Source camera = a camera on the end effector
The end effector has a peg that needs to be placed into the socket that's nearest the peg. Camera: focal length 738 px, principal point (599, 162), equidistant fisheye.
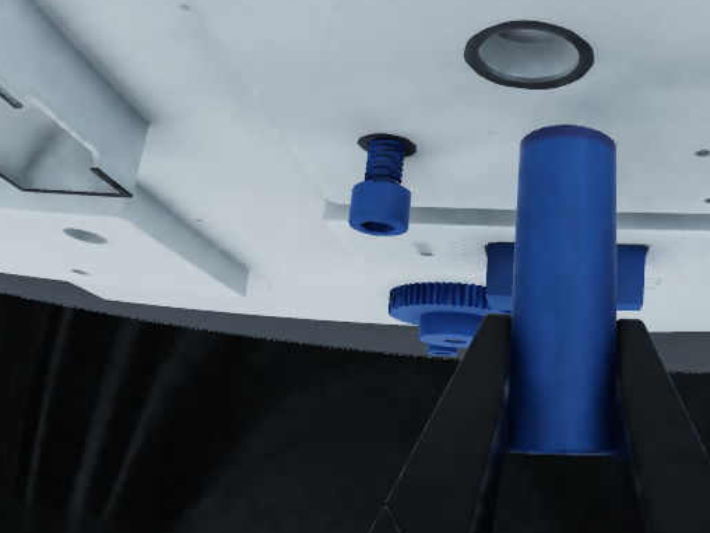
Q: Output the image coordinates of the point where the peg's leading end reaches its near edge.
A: (570, 123)
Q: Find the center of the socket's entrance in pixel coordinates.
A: (528, 57)
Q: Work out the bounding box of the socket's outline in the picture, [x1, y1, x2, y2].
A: [477, 29, 578, 82]
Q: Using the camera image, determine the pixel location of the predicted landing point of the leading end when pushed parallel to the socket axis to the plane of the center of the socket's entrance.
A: (569, 74)
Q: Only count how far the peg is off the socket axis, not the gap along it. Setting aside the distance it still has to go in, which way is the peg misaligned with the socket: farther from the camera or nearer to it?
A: Farther
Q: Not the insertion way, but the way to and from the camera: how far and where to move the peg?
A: 5.3 mm closer to the camera
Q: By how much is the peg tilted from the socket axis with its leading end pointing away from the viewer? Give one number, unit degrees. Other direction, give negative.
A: 0.5
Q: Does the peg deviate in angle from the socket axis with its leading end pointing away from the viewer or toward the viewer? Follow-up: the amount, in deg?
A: Away, 0.5°
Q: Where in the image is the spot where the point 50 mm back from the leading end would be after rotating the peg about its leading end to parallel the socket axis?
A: (563, 454)
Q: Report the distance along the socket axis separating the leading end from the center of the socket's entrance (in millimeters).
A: 13.4 mm
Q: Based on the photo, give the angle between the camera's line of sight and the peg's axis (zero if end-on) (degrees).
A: 64.9°
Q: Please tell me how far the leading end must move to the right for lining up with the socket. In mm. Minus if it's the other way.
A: -7.2
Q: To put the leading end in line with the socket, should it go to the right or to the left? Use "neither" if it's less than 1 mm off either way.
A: Left
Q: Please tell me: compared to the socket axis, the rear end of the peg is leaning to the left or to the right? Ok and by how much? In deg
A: Left, 0.3°
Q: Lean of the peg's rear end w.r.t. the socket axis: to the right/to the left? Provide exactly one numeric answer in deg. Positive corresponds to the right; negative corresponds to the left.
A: -0.3
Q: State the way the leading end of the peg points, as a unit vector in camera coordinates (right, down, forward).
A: [0.01, -0.92, 0.40]
